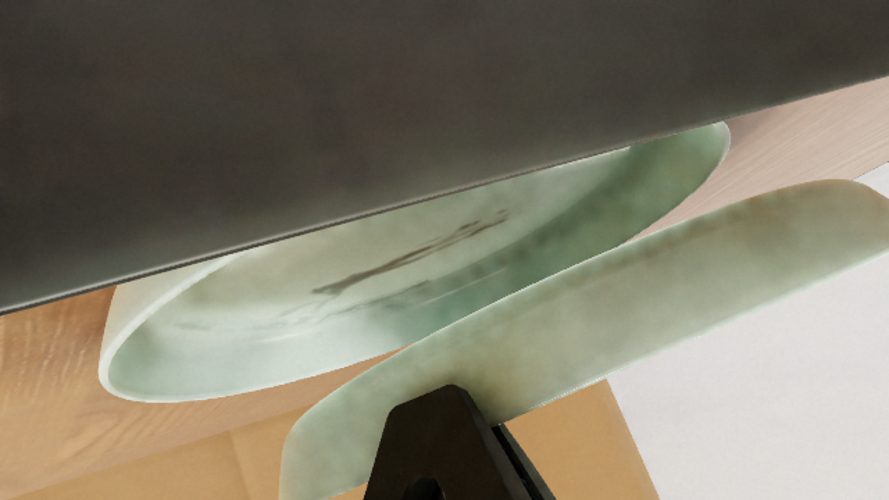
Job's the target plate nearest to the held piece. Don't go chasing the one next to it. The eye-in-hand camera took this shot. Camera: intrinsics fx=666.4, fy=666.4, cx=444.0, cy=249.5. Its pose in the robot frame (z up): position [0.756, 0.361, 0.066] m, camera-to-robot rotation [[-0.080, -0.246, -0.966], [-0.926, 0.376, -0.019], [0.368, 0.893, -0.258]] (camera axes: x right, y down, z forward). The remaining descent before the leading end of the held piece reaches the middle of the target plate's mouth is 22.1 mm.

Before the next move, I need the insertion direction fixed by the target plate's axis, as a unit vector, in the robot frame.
[0.00, 0.00, -1.00]
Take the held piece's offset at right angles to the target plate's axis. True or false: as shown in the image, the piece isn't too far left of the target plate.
True
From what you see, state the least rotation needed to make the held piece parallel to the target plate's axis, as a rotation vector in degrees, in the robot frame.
[-1, 0, 0]
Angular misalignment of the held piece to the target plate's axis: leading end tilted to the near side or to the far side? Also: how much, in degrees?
0 degrees
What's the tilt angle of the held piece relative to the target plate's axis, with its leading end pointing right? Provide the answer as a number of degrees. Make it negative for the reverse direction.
-1
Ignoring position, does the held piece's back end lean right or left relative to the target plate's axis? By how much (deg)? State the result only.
1 degree right
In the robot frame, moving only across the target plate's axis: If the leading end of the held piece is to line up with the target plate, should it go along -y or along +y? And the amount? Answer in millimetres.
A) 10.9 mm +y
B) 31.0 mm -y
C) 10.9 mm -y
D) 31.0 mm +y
D
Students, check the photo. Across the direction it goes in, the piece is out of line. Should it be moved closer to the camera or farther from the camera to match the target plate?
Closer
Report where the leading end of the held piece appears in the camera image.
[556, 316]
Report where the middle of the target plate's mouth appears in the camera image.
[433, 287]
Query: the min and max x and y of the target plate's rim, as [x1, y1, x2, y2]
[111, 115, 722, 400]
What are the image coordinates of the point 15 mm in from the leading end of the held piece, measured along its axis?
[578, 362]
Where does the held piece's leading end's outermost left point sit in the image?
[314, 423]
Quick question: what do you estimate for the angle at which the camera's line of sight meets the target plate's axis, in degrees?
78
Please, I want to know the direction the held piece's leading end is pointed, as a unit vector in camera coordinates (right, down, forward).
[-0.39, -0.88, 0.26]
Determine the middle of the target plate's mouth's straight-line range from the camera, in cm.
20.4 cm
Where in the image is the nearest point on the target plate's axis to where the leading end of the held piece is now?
[460, 354]
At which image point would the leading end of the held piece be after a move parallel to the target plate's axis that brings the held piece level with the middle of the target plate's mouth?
[527, 251]
